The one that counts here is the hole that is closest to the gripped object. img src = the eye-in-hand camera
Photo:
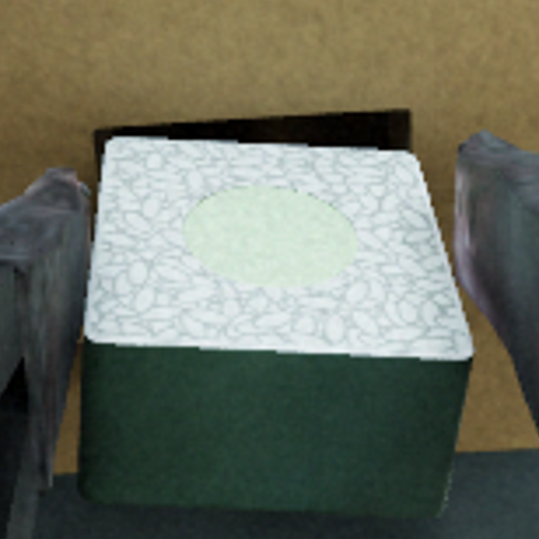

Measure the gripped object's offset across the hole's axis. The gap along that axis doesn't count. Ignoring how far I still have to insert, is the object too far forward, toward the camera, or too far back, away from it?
It's too far back.

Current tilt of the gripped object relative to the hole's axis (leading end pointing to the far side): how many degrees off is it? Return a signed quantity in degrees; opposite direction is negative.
3

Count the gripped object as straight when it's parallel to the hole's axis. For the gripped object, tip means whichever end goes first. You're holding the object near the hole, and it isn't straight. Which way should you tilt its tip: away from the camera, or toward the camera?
toward

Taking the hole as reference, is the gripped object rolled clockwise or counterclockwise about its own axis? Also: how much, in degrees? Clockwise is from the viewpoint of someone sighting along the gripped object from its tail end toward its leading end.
clockwise, 8°

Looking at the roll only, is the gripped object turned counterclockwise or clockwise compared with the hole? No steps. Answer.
clockwise

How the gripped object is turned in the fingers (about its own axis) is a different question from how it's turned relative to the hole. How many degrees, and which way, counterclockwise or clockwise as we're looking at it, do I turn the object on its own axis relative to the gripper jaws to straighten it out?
7 degrees counterclockwise

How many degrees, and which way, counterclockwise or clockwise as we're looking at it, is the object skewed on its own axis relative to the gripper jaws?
7 degrees clockwise

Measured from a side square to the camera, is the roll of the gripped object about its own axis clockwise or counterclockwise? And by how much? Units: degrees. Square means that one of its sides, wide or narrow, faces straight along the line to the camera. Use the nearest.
clockwise, 8°
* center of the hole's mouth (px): (255, 193)
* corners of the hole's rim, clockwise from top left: (91, 127), (411, 108), (410, 256), (109, 273)
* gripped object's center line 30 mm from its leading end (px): (266, 385)
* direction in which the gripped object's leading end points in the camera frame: [-0.01, -0.44, 0.90]
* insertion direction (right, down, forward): [-0.01, -0.48, 0.88]
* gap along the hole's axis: 3 mm
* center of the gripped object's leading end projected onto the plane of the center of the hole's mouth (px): (253, 204)
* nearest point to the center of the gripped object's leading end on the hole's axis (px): (256, 206)
